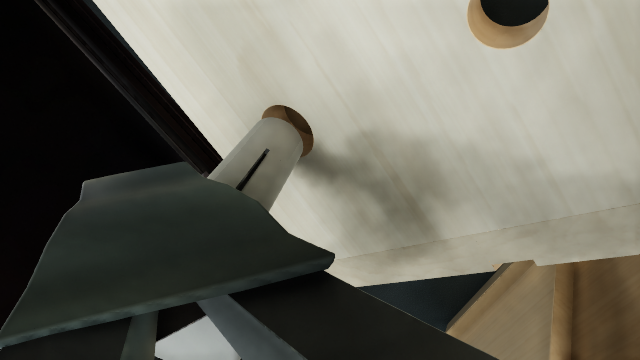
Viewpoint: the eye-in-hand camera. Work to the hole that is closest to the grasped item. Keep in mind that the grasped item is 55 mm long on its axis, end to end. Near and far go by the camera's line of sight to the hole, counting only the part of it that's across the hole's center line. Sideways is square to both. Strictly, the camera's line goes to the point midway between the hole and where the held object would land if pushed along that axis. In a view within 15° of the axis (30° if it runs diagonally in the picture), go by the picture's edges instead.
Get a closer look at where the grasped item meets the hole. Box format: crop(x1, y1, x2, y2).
crop(190, 90, 330, 230)
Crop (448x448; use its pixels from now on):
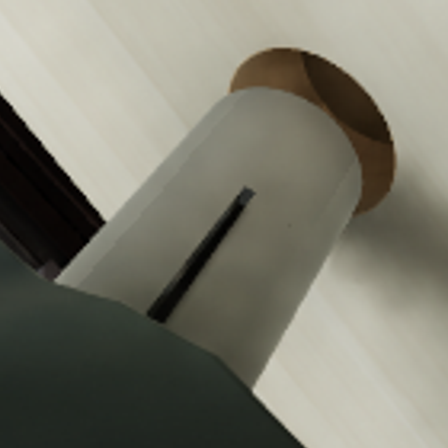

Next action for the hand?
Swing the grasped item's tail end 6 deg up in the image and 6 deg away from the camera, pivoting on its leading end. Shift the grasped item 2.0 mm toward the camera. Then slide it straight in.

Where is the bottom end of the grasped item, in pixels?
[282, 161]

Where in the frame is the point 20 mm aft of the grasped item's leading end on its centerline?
[173, 312]

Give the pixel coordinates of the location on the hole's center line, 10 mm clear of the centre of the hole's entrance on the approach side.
[244, 200]

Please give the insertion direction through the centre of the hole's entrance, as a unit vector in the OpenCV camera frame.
[0.45, -0.58, 0.68]

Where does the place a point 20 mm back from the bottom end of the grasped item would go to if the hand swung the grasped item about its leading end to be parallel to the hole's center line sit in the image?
[138, 304]

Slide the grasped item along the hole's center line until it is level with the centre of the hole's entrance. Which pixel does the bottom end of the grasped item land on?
[296, 146]
